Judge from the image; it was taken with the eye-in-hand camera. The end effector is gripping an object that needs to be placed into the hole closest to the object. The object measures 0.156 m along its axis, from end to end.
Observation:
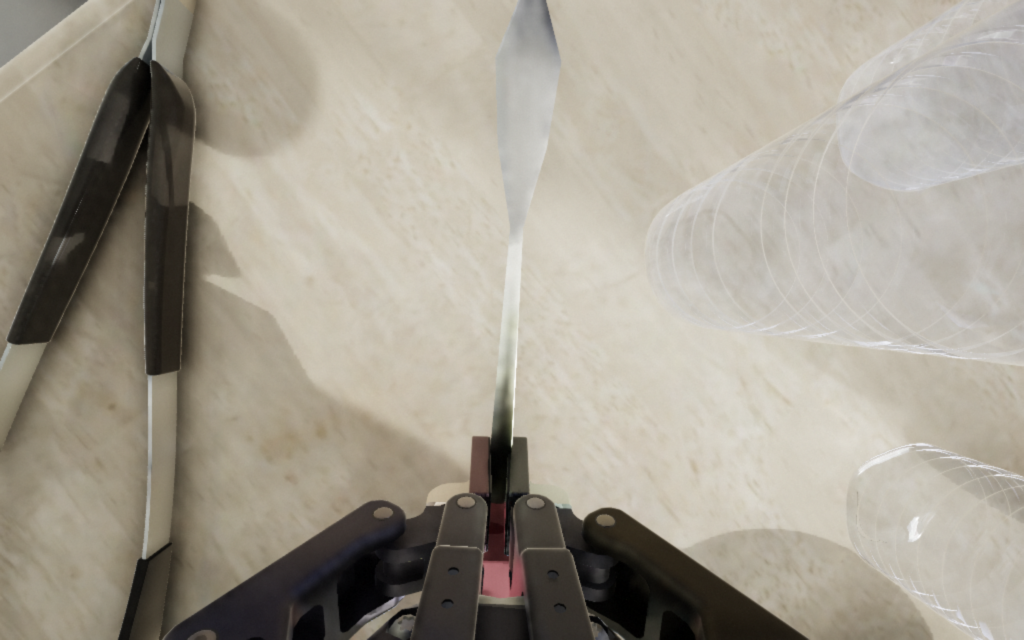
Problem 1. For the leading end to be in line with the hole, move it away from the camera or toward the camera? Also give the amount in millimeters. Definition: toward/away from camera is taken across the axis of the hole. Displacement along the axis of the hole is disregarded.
Toward, 2 mm
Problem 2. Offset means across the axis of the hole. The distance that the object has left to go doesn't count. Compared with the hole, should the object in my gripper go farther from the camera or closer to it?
It should go closer to the camera.
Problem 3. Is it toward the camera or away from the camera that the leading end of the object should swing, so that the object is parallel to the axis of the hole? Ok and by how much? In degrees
Away, 6 degrees
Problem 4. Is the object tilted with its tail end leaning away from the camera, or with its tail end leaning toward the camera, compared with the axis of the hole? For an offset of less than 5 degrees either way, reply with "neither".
Away
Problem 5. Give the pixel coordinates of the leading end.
[497, 502]
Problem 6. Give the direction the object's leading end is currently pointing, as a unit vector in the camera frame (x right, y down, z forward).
[-0.07, 0.97, 0.23]
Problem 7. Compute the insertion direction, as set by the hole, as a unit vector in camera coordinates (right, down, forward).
[-0.07, 0.94, 0.33]
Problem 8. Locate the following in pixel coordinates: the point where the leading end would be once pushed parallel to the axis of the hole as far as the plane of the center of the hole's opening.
[495, 524]
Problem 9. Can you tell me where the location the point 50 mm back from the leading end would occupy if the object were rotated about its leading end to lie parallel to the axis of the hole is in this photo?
[507, 371]
